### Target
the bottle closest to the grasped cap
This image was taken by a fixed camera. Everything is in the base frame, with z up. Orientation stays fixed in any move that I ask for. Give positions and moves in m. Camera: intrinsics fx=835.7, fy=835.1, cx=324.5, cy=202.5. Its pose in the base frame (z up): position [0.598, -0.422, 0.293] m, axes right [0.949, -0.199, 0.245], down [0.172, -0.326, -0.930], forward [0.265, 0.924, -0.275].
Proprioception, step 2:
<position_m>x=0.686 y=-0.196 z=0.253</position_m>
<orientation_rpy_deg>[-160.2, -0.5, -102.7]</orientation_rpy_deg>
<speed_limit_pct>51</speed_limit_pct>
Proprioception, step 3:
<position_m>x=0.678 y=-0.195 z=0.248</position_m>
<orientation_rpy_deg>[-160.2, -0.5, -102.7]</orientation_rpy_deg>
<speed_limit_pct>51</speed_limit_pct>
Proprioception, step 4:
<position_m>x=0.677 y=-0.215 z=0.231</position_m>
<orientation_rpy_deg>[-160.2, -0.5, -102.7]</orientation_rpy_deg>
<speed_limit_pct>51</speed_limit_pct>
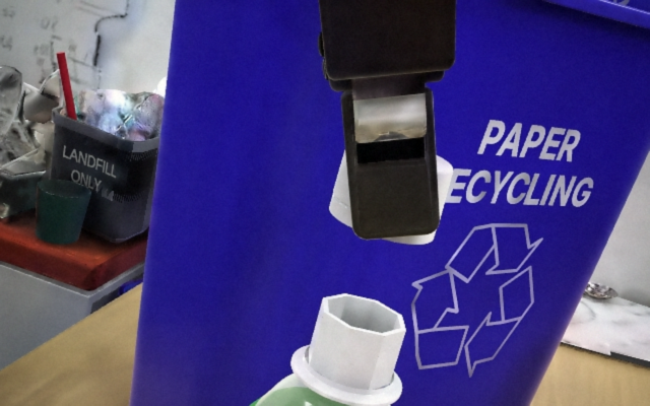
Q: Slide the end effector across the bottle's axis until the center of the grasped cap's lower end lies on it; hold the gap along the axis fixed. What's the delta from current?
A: x=0.000 y=-0.006 z=0.000
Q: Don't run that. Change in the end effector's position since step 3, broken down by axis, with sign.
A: x=-0.001 y=-0.020 z=-0.017
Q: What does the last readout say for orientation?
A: [-160.2, -0.5, -102.7]
